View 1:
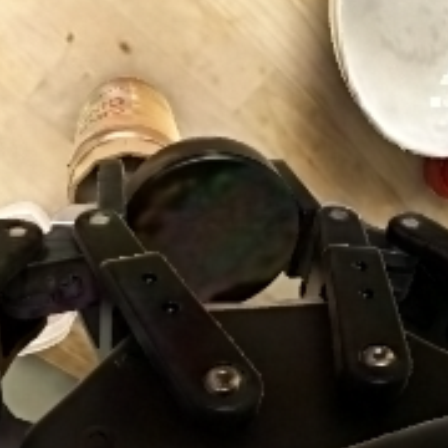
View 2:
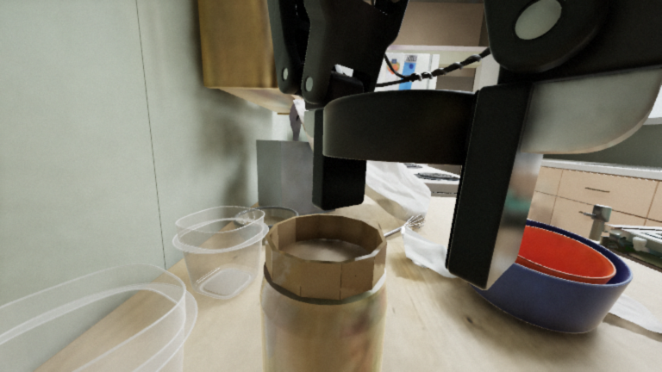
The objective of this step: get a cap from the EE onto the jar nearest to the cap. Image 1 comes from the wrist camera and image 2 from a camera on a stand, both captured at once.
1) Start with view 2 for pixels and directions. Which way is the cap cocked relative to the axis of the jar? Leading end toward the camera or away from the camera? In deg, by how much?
0°
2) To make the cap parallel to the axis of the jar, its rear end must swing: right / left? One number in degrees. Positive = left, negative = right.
-1
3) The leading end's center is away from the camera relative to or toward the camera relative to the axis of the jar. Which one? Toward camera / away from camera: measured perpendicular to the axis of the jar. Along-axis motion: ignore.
toward
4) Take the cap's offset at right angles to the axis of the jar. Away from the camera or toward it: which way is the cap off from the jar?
toward
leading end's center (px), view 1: (204, 214)
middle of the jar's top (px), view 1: (130, 208)
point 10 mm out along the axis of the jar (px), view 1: (132, 222)
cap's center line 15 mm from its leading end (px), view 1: (213, 242)
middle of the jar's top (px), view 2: (327, 232)
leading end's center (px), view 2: (401, 159)
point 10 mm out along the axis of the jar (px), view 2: (328, 205)
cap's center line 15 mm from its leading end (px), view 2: (406, 107)
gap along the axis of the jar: 27.5 mm
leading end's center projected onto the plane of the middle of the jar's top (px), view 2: (393, 244)
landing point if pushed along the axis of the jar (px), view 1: (190, 174)
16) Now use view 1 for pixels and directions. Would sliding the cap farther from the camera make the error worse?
No
